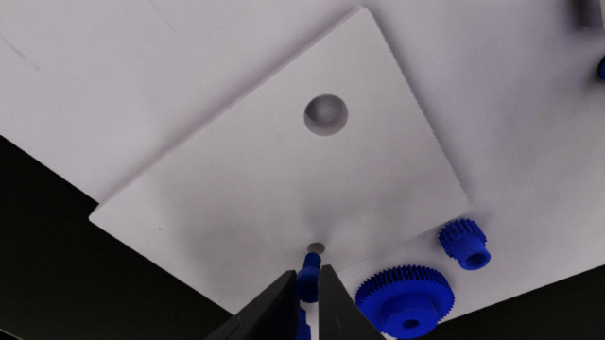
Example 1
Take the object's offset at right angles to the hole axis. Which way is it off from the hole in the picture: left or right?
Left
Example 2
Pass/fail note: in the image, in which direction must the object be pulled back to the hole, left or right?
Right
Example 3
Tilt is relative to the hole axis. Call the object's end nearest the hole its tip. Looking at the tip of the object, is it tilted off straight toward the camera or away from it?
Away
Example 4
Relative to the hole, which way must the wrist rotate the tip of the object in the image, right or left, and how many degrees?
Left, 5 degrees
